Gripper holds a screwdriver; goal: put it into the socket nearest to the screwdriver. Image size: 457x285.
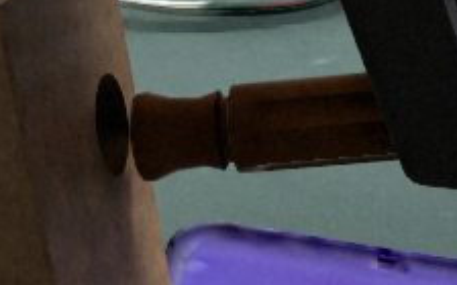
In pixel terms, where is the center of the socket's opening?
[112, 124]

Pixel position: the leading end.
[137, 137]

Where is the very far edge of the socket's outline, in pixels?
[128, 123]

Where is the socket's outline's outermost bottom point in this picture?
[117, 176]

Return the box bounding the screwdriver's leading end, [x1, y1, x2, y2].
[128, 92, 146, 182]

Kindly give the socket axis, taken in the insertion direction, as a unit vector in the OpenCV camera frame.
[-0.92, 0.07, 0.39]

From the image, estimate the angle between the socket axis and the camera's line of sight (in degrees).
72

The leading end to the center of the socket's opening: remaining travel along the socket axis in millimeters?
2.7 mm

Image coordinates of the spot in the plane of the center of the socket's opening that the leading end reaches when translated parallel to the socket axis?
[113, 139]

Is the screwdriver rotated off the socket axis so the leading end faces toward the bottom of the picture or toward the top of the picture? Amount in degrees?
0 degrees

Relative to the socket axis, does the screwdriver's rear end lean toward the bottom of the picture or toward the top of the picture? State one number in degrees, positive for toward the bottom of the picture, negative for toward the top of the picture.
0

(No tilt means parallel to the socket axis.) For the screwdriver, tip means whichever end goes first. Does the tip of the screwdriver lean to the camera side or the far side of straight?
It leans to the camera side, by 7°.

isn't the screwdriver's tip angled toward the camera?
yes
